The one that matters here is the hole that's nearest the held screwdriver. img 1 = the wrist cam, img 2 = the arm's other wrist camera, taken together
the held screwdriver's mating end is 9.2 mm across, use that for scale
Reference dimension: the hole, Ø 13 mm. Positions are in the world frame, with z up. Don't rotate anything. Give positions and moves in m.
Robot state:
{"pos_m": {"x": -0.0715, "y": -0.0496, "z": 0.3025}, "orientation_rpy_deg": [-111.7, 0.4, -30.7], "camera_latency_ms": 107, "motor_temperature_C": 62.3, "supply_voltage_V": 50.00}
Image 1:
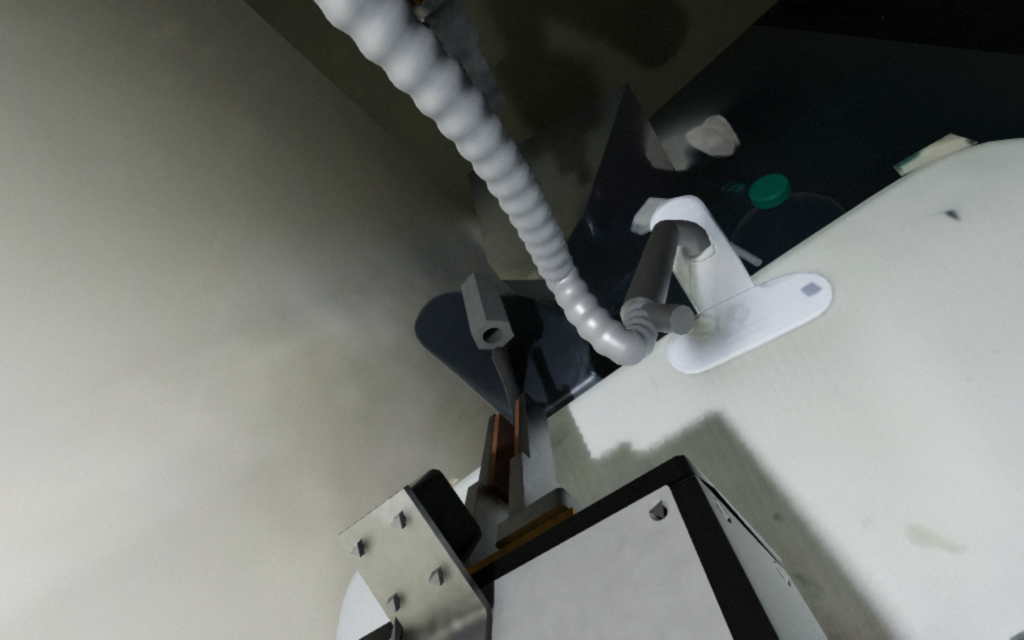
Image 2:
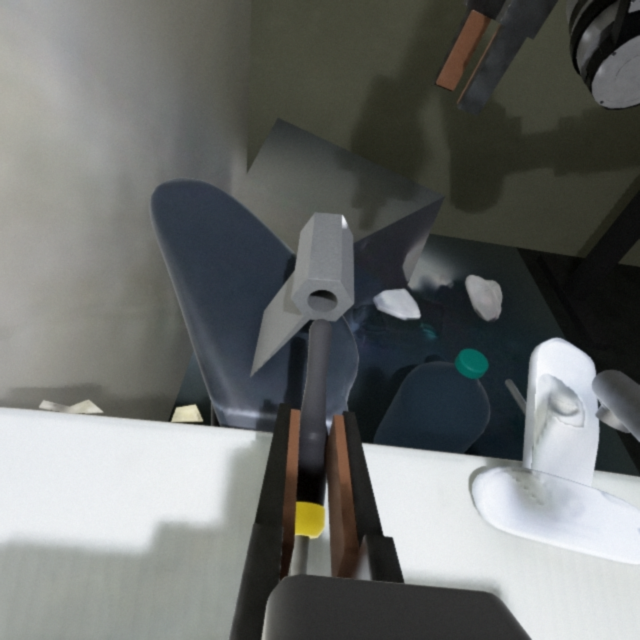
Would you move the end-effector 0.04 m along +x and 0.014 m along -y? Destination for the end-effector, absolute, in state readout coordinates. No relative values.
{"x": -0.0315, "y": -0.0636, "z": 0.3025}

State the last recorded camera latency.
107 ms
